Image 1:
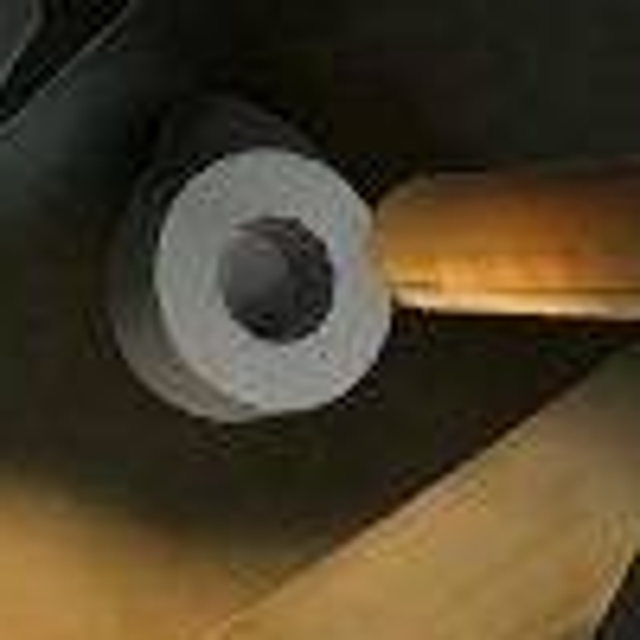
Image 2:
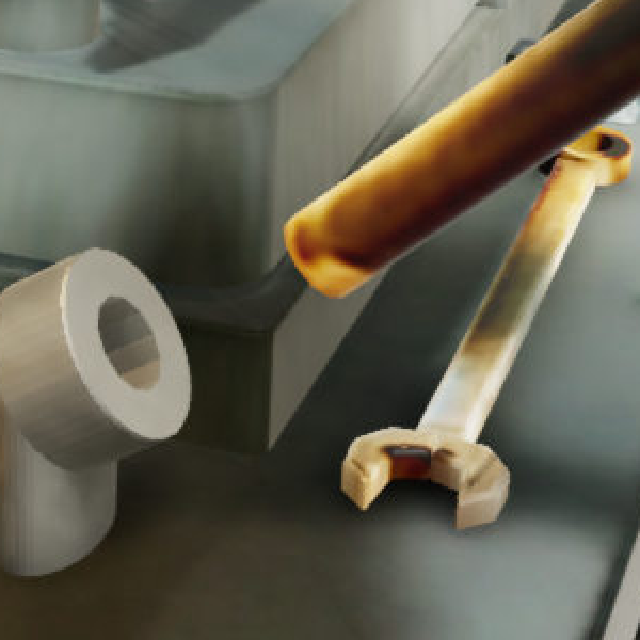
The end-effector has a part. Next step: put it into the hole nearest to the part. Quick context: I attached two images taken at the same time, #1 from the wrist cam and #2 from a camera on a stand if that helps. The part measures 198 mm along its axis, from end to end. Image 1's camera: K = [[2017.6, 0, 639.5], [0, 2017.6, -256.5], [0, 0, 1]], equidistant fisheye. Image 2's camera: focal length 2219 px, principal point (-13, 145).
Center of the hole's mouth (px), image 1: (277, 279)
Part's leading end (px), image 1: (427, 243)
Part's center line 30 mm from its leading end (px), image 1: (574, 239)
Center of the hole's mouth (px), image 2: (129, 343)
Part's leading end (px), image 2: (316, 257)
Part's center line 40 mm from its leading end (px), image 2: (546, 98)
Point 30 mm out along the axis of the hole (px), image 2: (300, 267)
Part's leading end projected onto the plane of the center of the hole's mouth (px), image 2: (127, 341)
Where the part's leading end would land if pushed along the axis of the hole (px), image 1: (277, 284)
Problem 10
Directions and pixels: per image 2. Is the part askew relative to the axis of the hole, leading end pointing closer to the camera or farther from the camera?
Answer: Farther
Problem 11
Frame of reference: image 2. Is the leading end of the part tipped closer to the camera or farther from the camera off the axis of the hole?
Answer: Farther
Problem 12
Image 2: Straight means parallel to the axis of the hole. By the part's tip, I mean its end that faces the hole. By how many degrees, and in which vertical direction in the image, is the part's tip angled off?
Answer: 9.6° down
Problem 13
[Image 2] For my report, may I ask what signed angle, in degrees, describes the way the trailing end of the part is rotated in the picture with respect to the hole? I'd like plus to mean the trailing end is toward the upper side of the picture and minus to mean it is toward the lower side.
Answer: +9.6°
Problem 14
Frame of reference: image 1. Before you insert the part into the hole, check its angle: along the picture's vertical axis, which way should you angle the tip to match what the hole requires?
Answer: Down
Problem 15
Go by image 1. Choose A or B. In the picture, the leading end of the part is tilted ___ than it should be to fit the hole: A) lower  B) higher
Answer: B
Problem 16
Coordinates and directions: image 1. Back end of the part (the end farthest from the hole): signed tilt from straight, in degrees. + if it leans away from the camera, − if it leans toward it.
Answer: -8.0°
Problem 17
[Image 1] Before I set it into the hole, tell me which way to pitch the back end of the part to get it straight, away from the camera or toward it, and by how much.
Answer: Away from the camera by 8.0°
